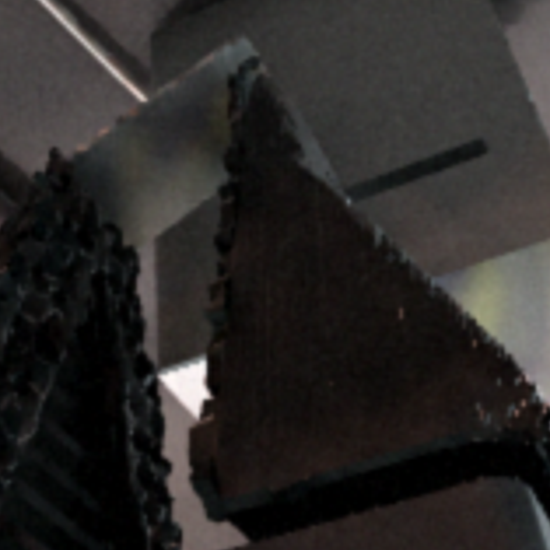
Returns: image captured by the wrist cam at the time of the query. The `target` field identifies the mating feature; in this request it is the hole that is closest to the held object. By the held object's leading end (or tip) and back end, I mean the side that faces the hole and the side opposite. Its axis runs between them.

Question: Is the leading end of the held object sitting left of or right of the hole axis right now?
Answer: Left
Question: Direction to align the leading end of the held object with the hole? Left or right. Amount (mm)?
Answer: 21.9 mm right
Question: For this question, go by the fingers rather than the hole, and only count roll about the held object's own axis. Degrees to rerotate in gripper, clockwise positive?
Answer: +21°
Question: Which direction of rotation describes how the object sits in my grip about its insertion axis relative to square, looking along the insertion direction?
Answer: Counterclockwise
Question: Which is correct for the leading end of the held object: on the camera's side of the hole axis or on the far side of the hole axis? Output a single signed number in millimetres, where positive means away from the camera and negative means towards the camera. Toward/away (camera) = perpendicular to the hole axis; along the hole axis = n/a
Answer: -2.5
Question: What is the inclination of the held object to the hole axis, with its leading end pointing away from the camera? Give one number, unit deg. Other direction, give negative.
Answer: 1
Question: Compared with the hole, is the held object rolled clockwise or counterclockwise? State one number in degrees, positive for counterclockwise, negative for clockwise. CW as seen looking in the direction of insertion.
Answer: 22
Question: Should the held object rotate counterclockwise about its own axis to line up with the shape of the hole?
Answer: No
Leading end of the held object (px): [213, 192]
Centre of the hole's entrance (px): [385, 182]
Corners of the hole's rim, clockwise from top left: [287, 209], [484, 136], [490, 152], [290, 226]
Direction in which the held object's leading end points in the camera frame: [0.47, 0.64, 0.61]
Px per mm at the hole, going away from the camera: 4.8
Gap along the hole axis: 19.1 mm
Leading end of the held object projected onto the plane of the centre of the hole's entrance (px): [269, 269]
